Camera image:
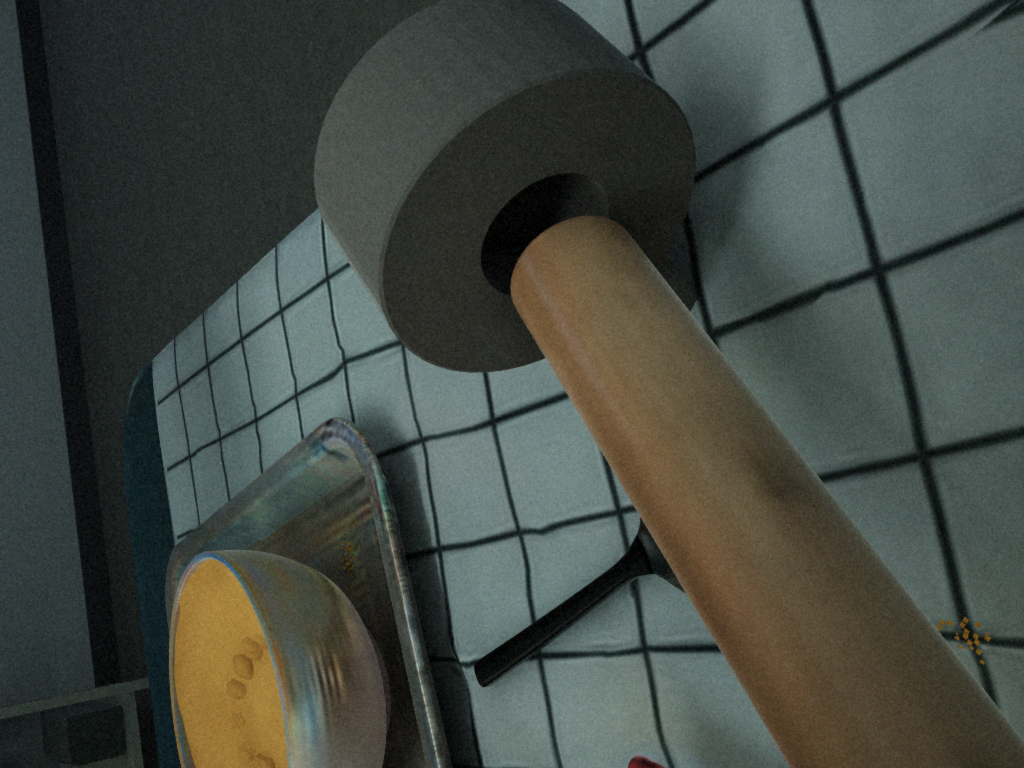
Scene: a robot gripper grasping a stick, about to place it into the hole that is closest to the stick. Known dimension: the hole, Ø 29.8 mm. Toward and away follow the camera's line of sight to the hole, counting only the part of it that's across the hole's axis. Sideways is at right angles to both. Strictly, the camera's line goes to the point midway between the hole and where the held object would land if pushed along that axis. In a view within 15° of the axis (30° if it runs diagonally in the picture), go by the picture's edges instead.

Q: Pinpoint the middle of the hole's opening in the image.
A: (546,237)

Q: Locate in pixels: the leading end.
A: (570,269)

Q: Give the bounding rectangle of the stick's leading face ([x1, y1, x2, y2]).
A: [508, 212, 631, 322]

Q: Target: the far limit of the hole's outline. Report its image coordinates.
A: (576,272)

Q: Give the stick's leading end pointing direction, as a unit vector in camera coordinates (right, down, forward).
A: [-0.36, -0.65, 0.67]

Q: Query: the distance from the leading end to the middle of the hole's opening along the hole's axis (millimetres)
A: 7.2 mm

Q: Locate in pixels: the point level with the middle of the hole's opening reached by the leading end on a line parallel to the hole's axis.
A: (553,249)

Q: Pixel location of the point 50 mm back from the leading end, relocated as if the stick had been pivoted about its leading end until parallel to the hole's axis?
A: (715,438)

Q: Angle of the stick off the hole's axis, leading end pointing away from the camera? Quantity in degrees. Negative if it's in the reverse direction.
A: 6

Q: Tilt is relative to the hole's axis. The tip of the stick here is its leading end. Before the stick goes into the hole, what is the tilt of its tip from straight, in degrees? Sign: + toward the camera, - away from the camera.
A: -6°

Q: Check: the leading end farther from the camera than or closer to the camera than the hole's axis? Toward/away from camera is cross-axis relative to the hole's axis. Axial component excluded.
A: farther

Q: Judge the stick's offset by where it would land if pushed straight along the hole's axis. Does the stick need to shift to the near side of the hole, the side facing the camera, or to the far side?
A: near

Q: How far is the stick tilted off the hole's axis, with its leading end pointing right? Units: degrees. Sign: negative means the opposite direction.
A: 4

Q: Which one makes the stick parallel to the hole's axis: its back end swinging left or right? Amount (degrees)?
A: right, 4°
